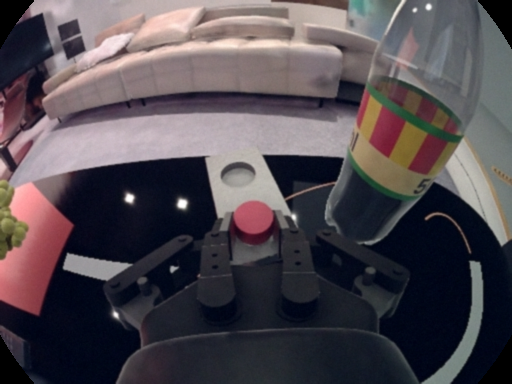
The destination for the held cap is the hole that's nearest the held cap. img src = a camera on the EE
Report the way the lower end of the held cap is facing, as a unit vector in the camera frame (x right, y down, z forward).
[0.01, 0.61, 0.79]

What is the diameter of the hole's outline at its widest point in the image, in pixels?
43

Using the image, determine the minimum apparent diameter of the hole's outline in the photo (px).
38

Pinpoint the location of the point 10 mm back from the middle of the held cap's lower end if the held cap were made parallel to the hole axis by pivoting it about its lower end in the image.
(253, 220)

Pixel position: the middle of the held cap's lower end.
(254, 227)

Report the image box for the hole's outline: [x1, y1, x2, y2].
[235, 209, 278, 247]

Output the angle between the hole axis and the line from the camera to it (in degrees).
29

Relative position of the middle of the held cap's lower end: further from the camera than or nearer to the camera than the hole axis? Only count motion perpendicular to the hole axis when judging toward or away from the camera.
Nearer

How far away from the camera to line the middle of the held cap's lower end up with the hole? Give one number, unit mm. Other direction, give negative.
5.9

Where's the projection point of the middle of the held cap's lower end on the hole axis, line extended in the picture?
(256, 220)

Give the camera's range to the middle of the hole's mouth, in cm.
16.7 cm

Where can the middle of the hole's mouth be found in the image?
(257, 227)

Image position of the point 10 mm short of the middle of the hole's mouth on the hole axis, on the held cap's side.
(256, 220)

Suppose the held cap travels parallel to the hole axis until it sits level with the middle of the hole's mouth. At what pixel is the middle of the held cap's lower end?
(254, 233)

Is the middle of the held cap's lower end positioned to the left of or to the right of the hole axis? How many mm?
2.4 mm left

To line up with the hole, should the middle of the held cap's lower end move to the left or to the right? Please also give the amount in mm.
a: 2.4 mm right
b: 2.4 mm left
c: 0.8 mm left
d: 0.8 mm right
a

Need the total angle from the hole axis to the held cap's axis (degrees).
1
